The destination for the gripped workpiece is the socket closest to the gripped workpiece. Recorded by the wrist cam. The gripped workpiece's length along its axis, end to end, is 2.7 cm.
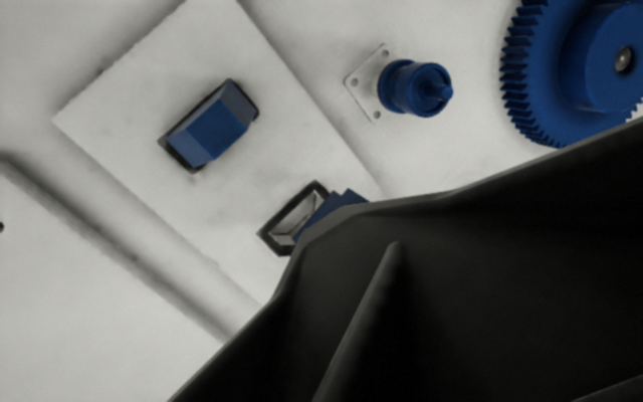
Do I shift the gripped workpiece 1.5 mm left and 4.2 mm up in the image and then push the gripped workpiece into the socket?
No. That move goes the wrong way. Tilt the gripped workpiece's back end 5 degrees right and 4 degrees down in the image, pivoting on its leading end. Move the gripped workpiece 1.5 mm left and 4.2 mm down in the image. Then push it straight in.
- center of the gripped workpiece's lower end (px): (323, 223)
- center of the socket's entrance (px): (301, 221)
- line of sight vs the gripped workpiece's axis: 23 degrees
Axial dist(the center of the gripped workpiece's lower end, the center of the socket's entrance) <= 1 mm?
no
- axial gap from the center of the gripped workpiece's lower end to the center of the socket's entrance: 13.3 mm
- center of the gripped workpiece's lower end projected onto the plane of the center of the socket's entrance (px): (306, 207)
